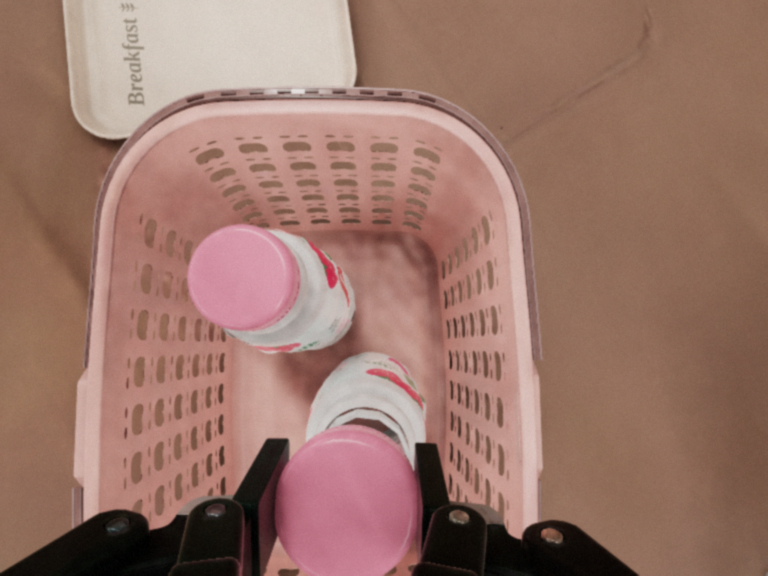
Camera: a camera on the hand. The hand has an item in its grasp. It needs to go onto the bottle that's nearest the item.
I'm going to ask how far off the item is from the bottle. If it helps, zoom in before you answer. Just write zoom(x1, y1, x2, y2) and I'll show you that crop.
zoom(250, 316, 510, 576)
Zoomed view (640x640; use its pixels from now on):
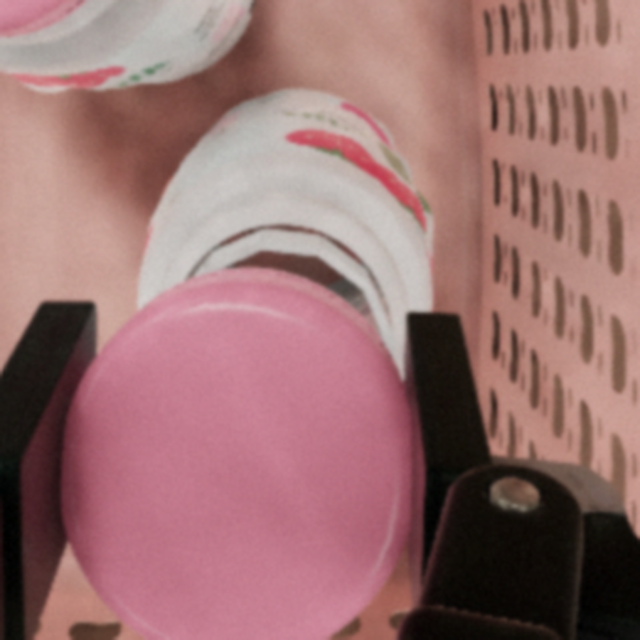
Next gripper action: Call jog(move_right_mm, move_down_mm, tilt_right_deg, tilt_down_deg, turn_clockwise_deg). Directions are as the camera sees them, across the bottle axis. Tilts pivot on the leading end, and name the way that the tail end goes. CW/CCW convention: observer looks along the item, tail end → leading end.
jog(2.7, -1.6, 0, 4, 0)
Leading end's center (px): [246, 439]
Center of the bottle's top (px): [278, 360]
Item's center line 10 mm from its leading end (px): [241, 459]
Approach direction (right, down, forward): [0.00, 0.09, 1.00]
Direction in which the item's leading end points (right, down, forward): [-0.01, 0.17, 0.99]
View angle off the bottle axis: 14°
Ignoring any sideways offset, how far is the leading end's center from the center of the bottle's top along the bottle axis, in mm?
Can't tell exactly from nearly end-on: about 26 to 46 mm. A look from the side would settle it.
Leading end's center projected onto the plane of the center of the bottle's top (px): [259, 371]
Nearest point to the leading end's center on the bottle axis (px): [268, 425]
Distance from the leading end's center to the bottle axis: 3.1 mm
